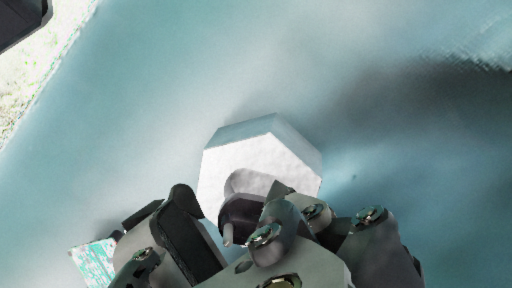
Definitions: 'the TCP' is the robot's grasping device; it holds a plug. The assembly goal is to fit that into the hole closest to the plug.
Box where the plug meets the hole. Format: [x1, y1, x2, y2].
[210, 150, 340, 280]
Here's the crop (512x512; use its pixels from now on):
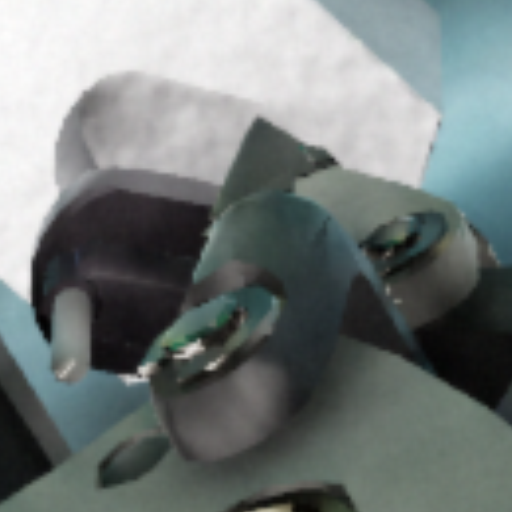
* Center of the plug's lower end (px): [153, 261]
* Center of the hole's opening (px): [176, 176]
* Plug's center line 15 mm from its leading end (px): [157, 324]
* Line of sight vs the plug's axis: 27.1°
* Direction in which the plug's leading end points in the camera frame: [-0.05, -0.27, 0.96]
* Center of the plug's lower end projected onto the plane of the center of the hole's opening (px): [178, 177]
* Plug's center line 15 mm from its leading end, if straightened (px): [130, 338]
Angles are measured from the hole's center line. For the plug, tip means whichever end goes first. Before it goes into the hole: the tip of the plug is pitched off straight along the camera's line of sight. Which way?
Away from the lens
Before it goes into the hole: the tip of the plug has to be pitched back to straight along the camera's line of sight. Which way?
Toward the lens
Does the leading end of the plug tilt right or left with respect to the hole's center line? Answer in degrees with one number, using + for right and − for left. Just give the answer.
-9.3
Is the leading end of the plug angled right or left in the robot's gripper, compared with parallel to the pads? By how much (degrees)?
Right, 0.2°
